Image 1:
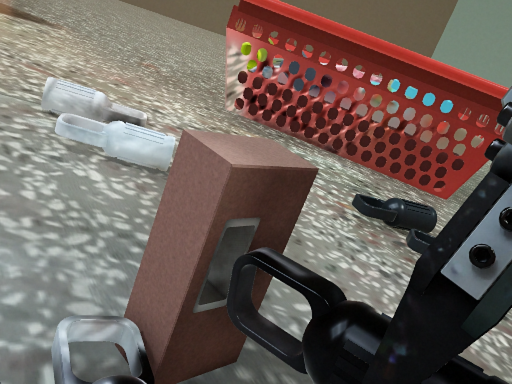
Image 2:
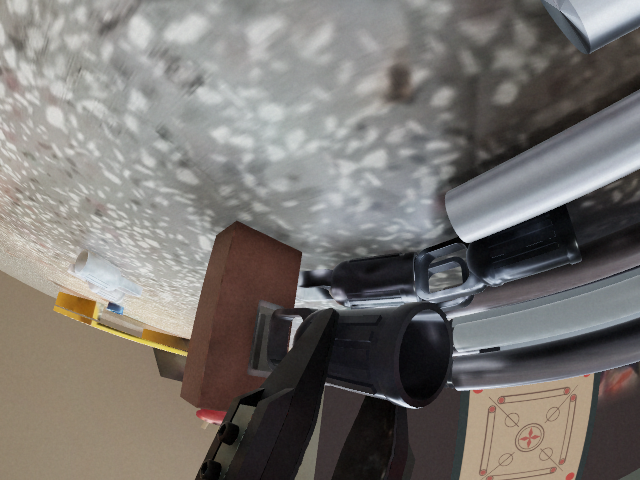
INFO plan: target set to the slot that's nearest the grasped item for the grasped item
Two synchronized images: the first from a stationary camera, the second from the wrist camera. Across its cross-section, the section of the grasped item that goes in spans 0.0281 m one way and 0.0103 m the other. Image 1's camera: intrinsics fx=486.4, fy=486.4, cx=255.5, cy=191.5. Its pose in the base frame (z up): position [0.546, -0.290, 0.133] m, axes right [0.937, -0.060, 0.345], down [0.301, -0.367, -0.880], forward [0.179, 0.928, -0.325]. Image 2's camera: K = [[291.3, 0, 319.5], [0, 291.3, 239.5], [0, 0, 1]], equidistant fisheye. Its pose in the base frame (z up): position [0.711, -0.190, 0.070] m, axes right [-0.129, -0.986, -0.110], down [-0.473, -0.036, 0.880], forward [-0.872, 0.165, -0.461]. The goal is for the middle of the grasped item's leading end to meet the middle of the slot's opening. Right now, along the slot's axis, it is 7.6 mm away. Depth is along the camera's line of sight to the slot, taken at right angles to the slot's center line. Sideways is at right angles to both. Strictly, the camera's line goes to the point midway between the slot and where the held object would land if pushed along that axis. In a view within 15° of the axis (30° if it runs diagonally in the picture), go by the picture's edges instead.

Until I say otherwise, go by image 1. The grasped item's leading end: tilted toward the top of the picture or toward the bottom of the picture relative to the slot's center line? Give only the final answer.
down
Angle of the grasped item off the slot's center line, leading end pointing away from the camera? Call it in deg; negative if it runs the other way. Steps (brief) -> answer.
If it were straight, the grasped item would be seen about 58° from end-on
It's seen about 59° from end-on
Its tail end leans 59 - 58 = 1° further from the camera, so its leading end points nearer to the camera
So: -1
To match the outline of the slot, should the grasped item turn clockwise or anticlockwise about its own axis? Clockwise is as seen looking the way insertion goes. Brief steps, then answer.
Across its leading end, its midline runs from [233, 306] to [244, 251]
Matched to the slot, that would run from [231, 307] to [247, 250]
So it's rolled about 7° anticlockwise
So: clockwise
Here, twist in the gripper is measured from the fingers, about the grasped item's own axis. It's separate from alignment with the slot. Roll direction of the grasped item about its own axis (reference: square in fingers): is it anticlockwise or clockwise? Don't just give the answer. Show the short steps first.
Across its leading end, its midline runs from [233, 306] to [244, 251]
Square in the fingers, that would run from [224, 308] to [253, 250]
So it's rolled about 27° anticlockwise
So: anticlockwise
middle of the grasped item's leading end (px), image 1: [238, 279]
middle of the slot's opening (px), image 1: [226, 265]
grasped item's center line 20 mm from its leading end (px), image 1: [285, 309]
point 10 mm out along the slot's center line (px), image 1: [244, 282]
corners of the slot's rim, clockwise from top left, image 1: [226, 227], [255, 225], [226, 299], [196, 306]
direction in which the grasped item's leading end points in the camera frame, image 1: [-0.74, -0.36, 0.56]
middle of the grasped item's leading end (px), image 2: [276, 339]
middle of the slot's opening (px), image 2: [267, 339]
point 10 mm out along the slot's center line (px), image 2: [278, 339]
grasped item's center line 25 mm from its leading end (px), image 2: [305, 344]
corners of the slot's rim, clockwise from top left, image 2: [260, 305], [282, 312], [274, 372], [250, 368]
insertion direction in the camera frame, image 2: [-0.68, 0.27, 0.68]
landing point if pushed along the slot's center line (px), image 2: [267, 339]
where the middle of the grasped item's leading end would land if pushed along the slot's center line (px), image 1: [225, 266]
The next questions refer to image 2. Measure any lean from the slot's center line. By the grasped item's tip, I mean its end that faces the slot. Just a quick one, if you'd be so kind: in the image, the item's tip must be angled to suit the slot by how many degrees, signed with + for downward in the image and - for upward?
+6°
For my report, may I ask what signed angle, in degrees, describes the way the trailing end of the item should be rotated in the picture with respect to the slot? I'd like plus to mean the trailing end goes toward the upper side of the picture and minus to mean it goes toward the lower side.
+6°
